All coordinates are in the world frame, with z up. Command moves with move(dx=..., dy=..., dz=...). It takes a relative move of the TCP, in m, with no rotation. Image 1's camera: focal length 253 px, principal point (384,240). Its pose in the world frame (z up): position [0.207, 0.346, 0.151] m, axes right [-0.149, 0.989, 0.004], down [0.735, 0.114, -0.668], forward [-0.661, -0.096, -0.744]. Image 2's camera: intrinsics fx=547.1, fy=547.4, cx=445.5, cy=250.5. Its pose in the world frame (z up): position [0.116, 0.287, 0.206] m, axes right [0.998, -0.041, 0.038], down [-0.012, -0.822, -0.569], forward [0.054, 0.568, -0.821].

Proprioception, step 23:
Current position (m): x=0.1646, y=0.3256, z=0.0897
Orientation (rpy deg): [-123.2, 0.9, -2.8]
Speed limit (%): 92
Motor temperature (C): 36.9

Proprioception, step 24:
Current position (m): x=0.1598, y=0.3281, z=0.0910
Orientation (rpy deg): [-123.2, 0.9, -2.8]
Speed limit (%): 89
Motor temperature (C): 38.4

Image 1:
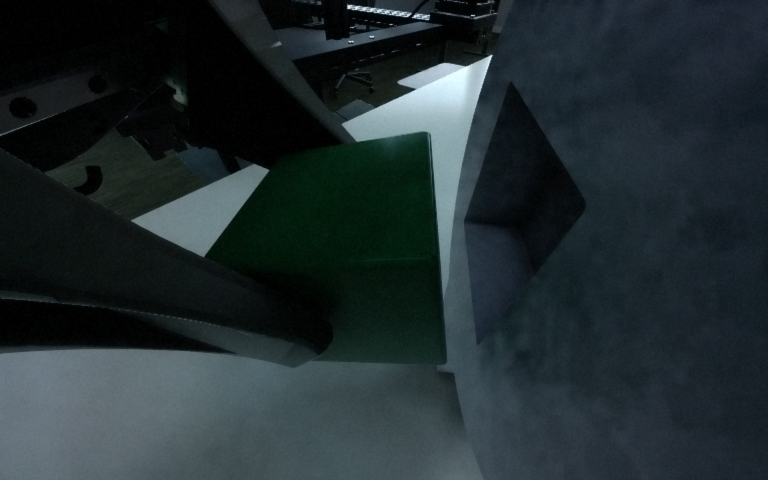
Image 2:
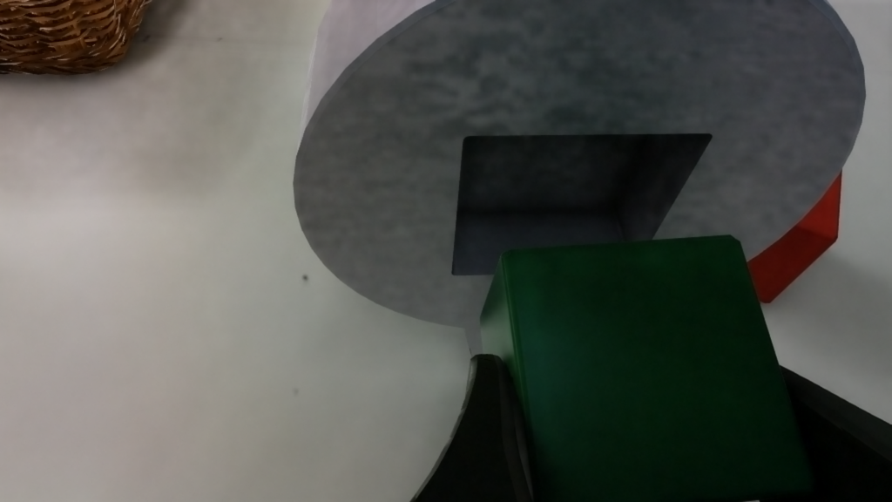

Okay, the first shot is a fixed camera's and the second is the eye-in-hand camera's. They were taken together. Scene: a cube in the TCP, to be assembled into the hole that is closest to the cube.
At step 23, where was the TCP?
x=0.1646, y=0.3256, z=0.0897

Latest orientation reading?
[-123.2, 0.9, -2.8]

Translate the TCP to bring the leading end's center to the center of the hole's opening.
move(dx=-0.0059, dy=0.0134, dz=0.0087)
